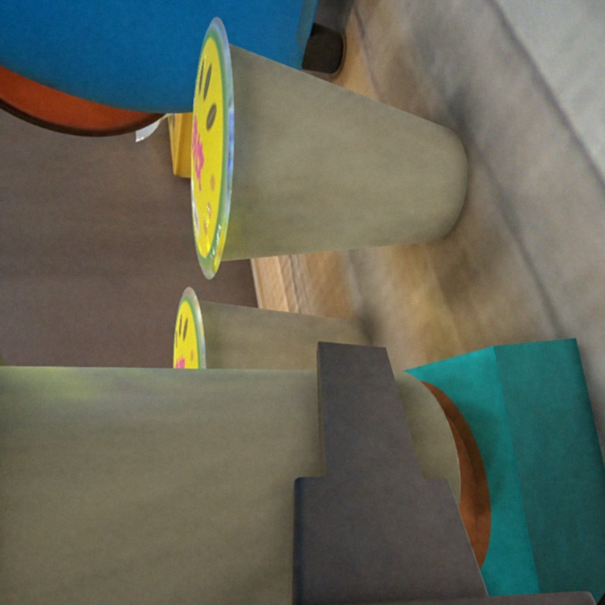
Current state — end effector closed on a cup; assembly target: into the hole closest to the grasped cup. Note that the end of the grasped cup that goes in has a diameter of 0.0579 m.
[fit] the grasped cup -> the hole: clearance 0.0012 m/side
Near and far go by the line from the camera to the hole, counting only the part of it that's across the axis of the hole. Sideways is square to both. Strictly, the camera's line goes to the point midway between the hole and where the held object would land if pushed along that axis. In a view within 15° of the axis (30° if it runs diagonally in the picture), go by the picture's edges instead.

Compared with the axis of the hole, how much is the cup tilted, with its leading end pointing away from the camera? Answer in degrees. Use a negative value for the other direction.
-1.1
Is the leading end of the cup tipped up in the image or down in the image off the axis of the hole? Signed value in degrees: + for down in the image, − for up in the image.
-0.8
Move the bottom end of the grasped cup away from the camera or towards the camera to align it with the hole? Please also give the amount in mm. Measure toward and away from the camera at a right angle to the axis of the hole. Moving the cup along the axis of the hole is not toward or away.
away, 24.7 mm
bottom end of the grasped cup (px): (413, 455)
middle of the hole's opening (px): (426, 478)
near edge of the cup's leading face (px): (457, 442)
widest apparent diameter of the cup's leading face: 176 px
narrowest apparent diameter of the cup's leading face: 81 px
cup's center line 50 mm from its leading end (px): (252, 494)
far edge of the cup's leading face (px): (379, 465)
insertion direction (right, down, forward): [0.85, -0.03, 0.52]
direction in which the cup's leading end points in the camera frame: [0.86, -0.05, 0.51]
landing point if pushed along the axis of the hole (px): (457, 445)
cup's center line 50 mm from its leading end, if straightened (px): (253, 491)
